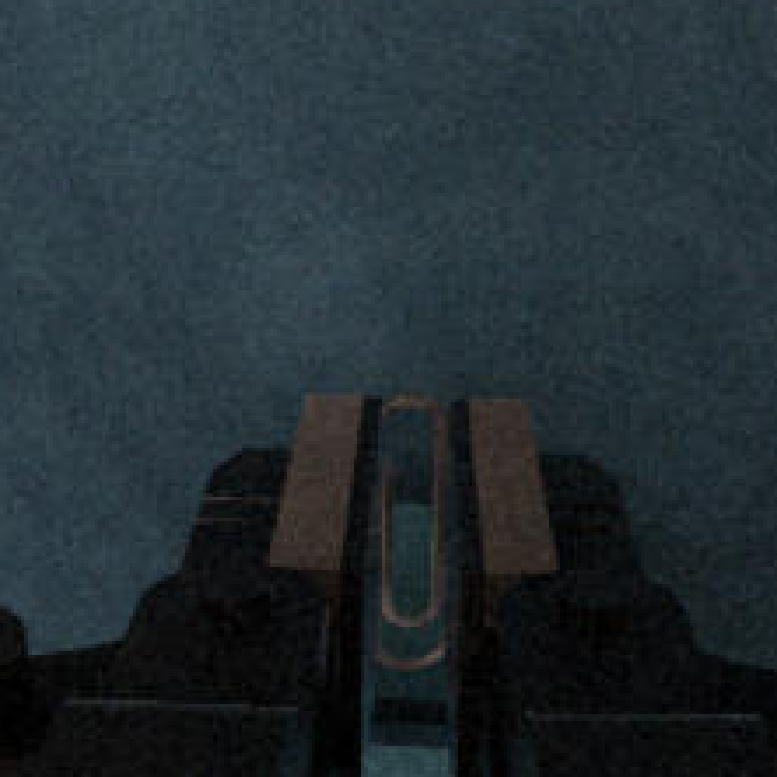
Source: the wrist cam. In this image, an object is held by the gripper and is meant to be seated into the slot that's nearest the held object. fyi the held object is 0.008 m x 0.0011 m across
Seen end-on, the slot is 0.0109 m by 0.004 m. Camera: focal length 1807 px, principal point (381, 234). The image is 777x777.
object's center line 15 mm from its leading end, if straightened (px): (397, 525)
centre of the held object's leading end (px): (410, 669)

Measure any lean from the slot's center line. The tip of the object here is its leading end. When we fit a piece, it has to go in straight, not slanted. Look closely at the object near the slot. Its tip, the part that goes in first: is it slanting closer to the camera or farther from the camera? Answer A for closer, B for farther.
B
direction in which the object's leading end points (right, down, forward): [0.00, 0.93, 0.36]

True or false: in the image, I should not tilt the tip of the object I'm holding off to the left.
True

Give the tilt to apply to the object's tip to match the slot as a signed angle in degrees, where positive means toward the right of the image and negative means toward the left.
+5°

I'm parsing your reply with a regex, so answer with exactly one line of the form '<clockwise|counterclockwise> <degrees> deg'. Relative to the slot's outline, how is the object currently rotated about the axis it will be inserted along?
counterclockwise 23 deg
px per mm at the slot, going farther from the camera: 6.3
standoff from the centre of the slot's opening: 5 mm
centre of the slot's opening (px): (412, 710)
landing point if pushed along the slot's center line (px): (414, 710)

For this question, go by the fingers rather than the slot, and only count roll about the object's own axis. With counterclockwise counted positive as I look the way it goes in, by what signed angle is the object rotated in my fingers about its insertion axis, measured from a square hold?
13°

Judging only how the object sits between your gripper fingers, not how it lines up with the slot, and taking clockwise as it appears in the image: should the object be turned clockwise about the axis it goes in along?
Yes
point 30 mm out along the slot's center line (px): (385, 420)
